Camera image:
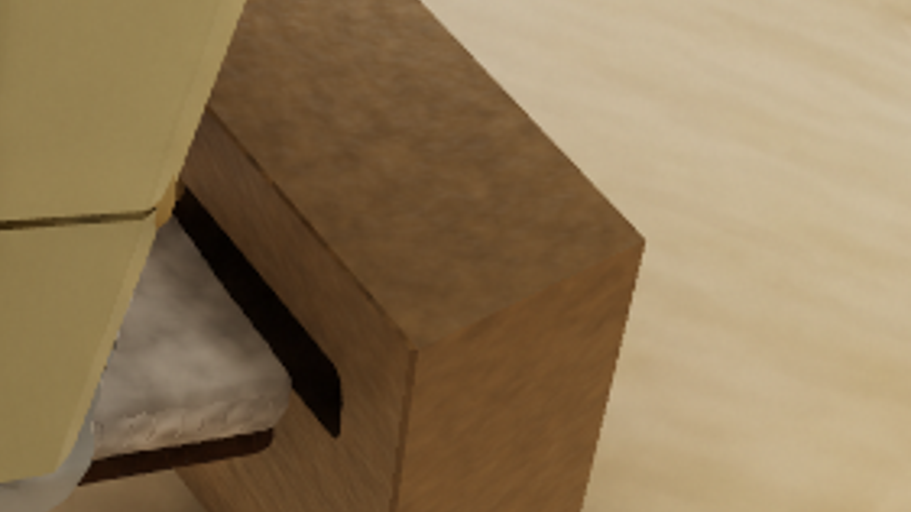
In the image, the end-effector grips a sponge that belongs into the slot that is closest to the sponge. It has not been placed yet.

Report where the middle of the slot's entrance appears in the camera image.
(206, 247)

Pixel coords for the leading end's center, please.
(181, 260)

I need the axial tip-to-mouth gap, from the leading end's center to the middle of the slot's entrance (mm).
4

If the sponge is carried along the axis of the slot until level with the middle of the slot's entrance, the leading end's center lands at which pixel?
(207, 249)

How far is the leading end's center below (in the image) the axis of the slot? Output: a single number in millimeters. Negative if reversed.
0

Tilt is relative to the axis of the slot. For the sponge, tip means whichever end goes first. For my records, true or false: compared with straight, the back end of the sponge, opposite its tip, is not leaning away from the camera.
True

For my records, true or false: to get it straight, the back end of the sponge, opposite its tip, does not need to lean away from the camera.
False

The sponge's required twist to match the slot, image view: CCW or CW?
CW
